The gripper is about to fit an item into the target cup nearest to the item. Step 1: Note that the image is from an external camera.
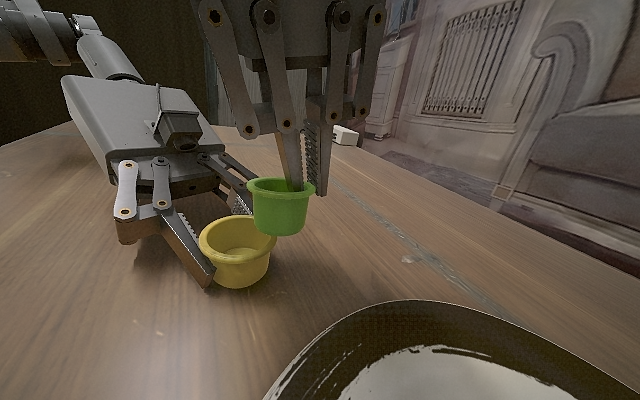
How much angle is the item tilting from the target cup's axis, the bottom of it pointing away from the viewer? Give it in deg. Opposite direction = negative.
-9

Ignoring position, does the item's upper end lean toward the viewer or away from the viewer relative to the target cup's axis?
Away

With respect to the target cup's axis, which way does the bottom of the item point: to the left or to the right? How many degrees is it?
Right, 1°

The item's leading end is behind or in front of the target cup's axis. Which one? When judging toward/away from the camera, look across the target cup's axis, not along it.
Behind

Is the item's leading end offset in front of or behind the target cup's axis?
Behind

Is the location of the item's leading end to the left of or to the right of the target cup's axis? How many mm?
Right, 29.1 mm

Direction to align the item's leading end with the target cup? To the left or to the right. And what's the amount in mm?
Left, 29.1 mm

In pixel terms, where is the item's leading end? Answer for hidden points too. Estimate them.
(279, 225)

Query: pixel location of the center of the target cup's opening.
(240, 233)

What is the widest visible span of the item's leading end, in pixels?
46 px

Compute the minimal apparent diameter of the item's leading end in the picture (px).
20 px

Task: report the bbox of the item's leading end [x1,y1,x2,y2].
[256, 216, 302, 236]

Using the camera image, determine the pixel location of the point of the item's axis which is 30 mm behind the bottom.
(281, 189)

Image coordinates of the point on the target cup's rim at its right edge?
(271, 233)

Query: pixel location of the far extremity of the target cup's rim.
(243, 217)

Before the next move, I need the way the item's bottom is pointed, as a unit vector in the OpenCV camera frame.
[-0.11, 0.95, 0.30]

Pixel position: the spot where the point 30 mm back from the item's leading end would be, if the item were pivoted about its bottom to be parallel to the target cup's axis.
(283, 192)

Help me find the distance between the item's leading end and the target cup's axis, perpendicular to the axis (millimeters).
29.4 mm
